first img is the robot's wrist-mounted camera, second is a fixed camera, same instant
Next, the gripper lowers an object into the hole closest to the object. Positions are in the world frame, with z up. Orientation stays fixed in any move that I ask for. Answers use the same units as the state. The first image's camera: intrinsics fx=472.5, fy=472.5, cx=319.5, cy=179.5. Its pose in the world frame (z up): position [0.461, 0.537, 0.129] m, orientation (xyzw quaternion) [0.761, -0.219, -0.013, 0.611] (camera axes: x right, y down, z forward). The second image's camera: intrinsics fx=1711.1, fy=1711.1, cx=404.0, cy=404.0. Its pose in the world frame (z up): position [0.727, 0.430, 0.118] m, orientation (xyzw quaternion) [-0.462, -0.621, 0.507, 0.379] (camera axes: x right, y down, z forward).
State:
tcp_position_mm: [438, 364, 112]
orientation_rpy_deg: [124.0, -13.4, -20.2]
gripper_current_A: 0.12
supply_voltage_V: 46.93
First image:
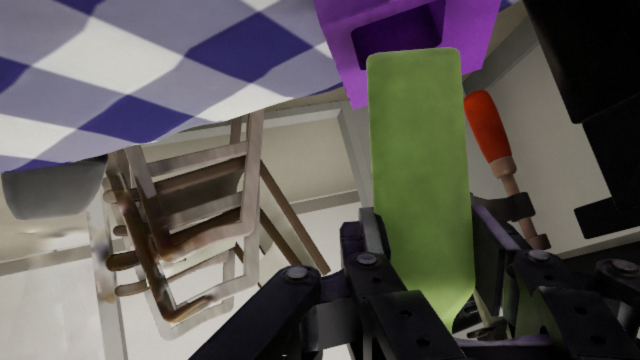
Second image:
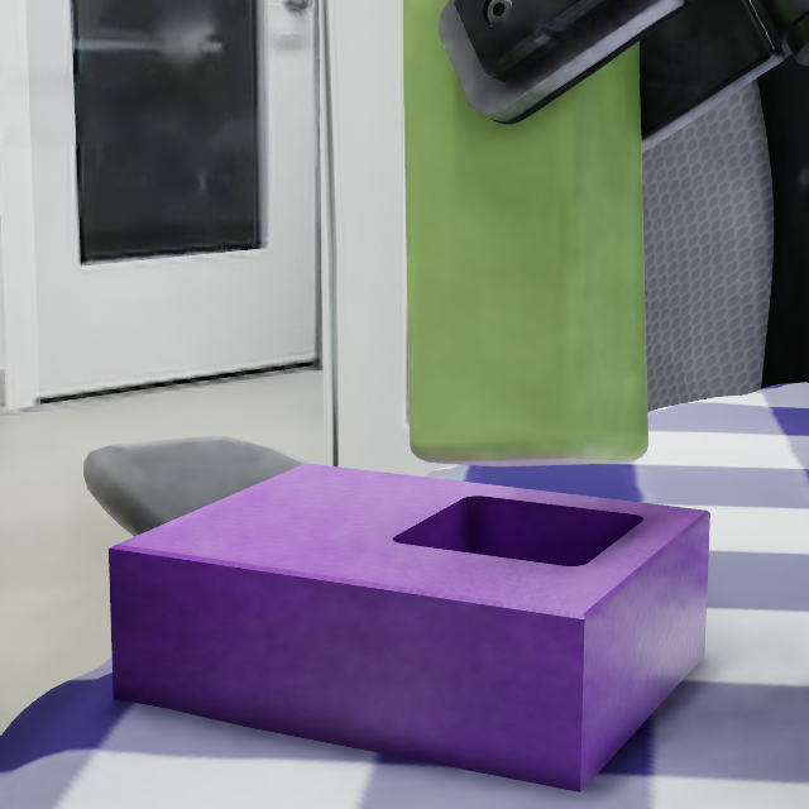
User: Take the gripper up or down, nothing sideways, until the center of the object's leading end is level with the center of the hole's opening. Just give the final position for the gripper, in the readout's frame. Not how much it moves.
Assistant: [438, 364, 100]
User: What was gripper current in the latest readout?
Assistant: 0.12 A
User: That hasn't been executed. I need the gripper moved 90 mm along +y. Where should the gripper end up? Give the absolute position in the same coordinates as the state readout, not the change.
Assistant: [438, 454, 112]
